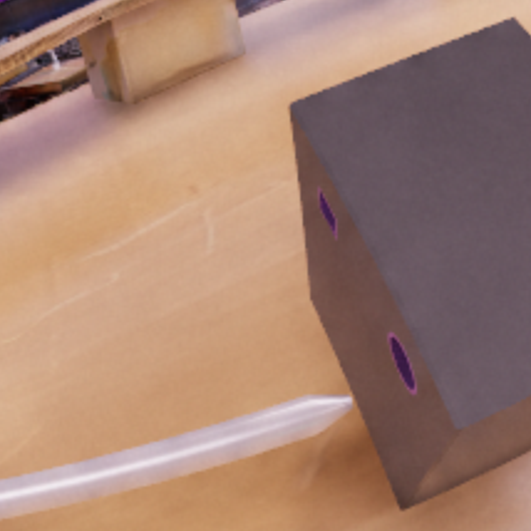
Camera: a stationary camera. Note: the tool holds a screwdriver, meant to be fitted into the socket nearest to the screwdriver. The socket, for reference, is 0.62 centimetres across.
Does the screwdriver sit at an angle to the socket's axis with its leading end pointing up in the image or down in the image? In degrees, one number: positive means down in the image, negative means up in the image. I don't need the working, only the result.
4
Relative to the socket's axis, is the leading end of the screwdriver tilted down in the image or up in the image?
down
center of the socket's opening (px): (402, 363)
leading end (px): (350, 401)
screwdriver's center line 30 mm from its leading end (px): (85, 480)
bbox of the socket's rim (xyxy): [390, 336, 414, 389]
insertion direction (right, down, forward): [0.92, -0.37, -0.13]
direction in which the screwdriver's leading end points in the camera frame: [0.95, -0.30, -0.11]
